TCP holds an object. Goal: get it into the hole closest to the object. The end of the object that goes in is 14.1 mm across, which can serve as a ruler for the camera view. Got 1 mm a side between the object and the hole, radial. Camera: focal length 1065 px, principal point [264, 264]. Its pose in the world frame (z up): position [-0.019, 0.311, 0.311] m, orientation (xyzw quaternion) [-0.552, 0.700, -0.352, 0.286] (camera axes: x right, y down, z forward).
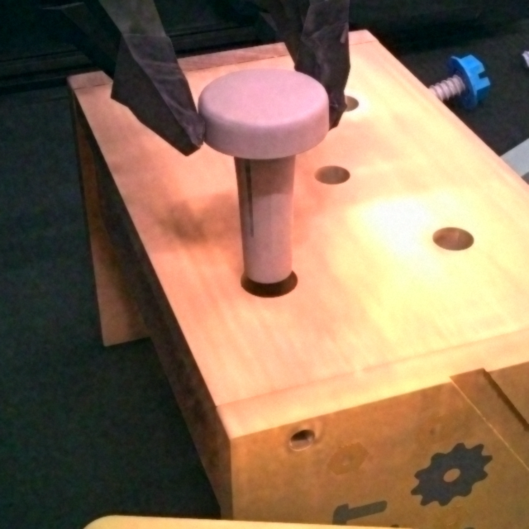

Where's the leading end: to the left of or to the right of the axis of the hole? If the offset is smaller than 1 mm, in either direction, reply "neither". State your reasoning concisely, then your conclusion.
Leading end at [268, 270], hole at [268, 280]
Gap along the axis ≈ 2.3 mm
Pushed straight in, it lands at [268, 276]
Its miss has a component of 0.7 px to the left
Scale that way ≈ 3.49 px/mm
Offset = 0.7 / 3.49 = 0.2 mm
So: neither

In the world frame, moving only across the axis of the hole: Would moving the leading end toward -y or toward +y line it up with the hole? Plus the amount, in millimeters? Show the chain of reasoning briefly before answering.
Move to the right ≈ 0.2 mm, along [-0.22, -0.97, 0.00]
Move away from the viewer ≈ -1.7 mm, along [0.97, -0.22, 0.00]
y: 0.2 × -0.97 + -1.7 × -0.22 = 0.2 mm
So: 0.2 mm +y

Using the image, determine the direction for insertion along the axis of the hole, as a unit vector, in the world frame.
[0.00, 0.00, -1.00]

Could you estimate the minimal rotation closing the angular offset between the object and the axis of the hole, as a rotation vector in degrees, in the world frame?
[1, -1, 0]

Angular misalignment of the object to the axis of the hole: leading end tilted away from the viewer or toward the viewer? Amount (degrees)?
0°

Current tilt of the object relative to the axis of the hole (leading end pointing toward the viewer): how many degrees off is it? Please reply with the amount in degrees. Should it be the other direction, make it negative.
0

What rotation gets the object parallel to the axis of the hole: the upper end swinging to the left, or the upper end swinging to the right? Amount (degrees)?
1° right

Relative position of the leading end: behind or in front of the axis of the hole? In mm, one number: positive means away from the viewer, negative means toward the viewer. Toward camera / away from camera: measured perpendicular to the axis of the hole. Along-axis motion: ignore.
1.7

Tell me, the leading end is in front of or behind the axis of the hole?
behind
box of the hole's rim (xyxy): [240, 263, 297, 297]
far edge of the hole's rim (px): [268, 263]
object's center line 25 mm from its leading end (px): [265, 195]
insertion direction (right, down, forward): [0.01, 0.81, 0.59]
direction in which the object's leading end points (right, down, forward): [0.03, 0.81, 0.58]
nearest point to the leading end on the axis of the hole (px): [268, 273]
